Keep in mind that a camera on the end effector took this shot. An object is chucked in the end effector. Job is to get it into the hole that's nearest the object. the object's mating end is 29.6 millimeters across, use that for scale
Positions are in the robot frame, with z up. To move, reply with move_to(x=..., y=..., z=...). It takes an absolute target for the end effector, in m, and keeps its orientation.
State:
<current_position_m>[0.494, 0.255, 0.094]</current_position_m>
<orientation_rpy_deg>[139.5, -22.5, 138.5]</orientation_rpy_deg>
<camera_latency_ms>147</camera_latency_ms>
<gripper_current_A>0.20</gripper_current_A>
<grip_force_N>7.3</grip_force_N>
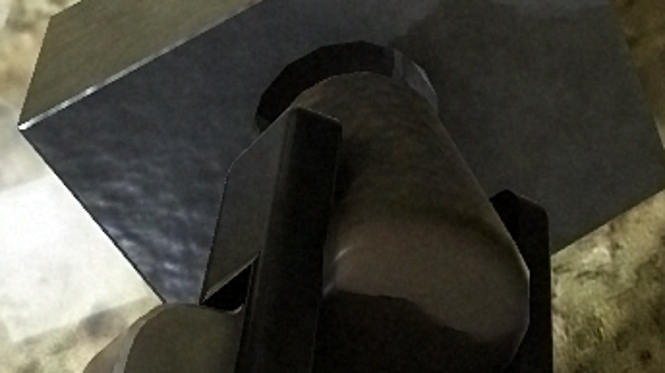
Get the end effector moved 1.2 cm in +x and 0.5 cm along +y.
move_to(x=0.506, y=0.260, z=0.094)
